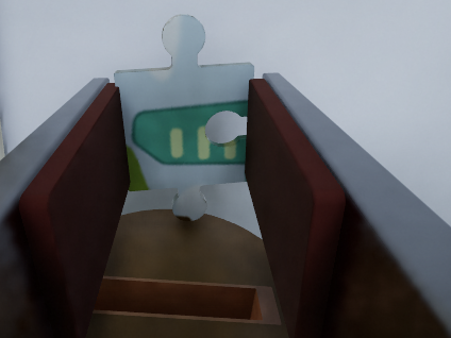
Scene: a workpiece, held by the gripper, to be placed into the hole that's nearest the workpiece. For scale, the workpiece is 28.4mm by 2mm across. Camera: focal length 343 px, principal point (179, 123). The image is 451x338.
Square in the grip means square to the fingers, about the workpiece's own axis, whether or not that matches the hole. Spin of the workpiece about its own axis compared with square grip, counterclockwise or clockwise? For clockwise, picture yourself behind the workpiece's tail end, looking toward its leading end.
Counterclockwise
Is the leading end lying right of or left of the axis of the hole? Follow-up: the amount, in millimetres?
Right, 3.0 mm
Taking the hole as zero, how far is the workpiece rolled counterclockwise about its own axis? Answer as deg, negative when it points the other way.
7
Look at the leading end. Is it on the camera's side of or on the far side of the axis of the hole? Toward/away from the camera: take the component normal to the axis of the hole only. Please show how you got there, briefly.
Leading end at (189, 218), hole at (170, 298)
Gap along the axis ≈ 0.4 mm
Pushed straight in, it lands at (189, 219)
Its miss has a component of 77.7 px away from the camera
Scale that way ≈ 3.36 px/mm
Offset = 77.7 / 3.36 = 23.1 mm
So: Far side
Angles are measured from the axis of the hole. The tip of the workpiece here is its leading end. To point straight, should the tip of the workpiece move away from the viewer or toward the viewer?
toward
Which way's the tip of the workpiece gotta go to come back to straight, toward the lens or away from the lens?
Toward
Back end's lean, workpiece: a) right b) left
b
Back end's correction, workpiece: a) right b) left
a
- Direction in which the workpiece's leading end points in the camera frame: [0.04, 0.91, 0.42]
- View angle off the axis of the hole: 40 degrees
